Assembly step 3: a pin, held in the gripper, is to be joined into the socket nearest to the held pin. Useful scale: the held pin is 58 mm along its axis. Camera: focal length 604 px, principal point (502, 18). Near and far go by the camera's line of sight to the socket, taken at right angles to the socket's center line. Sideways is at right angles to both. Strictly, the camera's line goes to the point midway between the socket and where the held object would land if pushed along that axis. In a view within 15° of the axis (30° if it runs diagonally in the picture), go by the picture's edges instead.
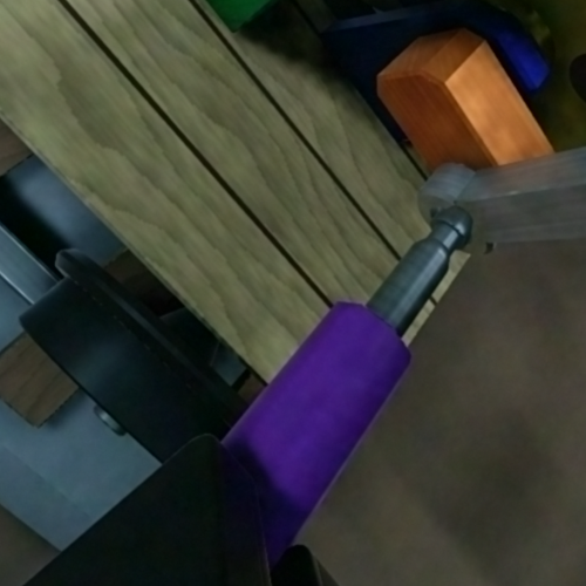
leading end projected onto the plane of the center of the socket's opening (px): (469, 205)
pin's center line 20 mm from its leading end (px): (372, 335)
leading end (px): (461, 215)
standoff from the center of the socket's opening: 2 mm
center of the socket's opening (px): (451, 225)
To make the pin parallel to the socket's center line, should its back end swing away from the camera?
yes
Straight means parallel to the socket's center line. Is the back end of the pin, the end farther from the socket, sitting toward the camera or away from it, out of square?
Toward the camera
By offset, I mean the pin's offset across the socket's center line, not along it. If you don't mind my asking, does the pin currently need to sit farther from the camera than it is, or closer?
farther
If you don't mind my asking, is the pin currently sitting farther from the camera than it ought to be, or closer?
closer
